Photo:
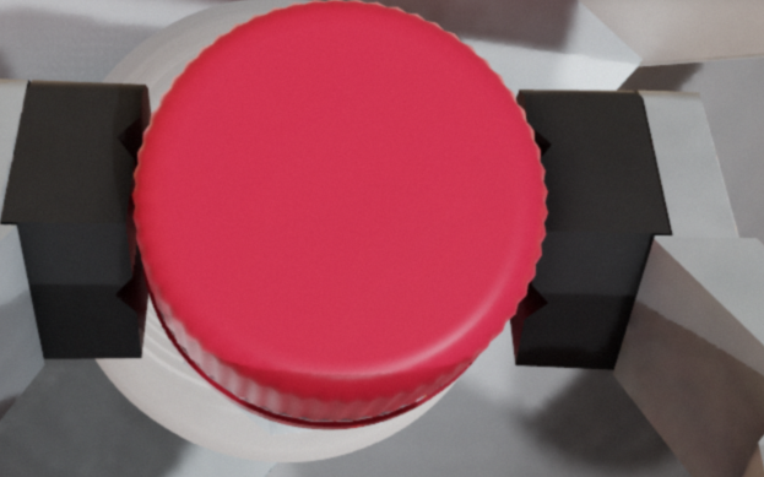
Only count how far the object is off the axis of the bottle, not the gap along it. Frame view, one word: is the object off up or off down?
up
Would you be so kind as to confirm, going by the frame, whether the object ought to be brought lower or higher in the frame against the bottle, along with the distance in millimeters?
Lower, 4.9 mm
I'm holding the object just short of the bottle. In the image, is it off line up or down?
up
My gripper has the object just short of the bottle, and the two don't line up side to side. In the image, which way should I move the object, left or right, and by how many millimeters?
Left, 0.8 mm
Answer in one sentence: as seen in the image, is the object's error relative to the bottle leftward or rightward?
Its error is rightward.
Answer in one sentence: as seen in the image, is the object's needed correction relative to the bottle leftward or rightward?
Its needed correction is leftward.
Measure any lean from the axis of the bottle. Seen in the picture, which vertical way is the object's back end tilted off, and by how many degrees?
Up, 17°
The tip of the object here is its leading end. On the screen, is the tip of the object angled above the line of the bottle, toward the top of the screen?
No
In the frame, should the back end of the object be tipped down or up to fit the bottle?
down
